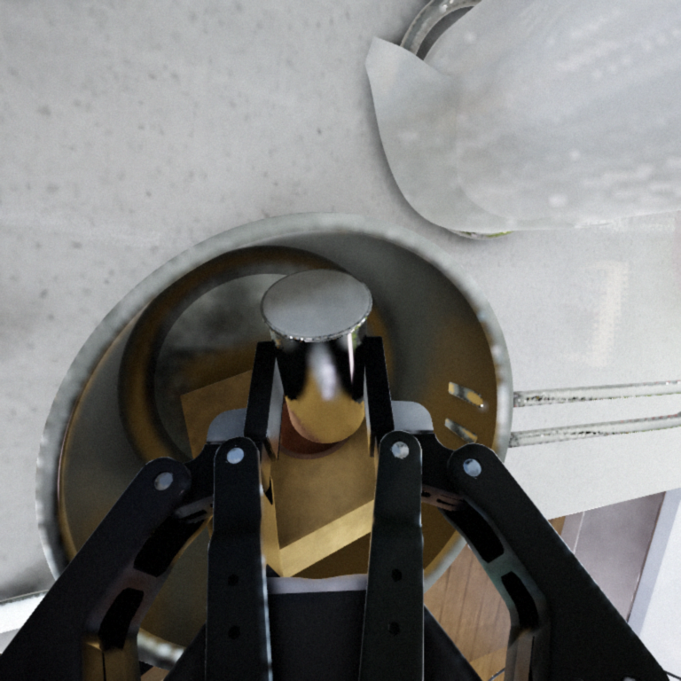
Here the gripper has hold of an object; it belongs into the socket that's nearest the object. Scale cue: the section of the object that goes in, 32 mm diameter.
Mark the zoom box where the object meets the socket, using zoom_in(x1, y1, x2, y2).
zoom_in(240, 230, 540, 530)
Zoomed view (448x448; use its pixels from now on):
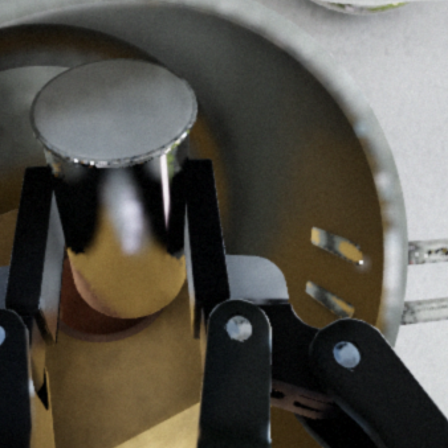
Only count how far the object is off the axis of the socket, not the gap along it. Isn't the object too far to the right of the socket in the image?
Yes
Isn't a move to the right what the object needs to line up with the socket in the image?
No
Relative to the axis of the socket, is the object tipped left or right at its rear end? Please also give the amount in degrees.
1° right
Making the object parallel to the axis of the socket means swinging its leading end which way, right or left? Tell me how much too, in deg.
1° right
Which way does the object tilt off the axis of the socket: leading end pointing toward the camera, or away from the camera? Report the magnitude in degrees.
4° away
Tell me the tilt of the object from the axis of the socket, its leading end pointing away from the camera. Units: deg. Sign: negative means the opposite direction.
+4
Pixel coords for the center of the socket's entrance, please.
[106, 284]
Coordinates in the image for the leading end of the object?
[130, 269]
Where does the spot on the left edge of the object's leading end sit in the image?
[74, 278]
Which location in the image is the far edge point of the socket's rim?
[101, 242]
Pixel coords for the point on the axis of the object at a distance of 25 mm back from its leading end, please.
[124, 213]
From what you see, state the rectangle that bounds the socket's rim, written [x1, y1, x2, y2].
[49, 241, 163, 334]
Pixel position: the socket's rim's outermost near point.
[112, 333]
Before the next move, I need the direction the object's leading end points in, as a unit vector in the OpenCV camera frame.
[0.03, 0.71, 0.70]
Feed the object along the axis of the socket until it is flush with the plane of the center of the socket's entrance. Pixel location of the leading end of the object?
[131, 280]
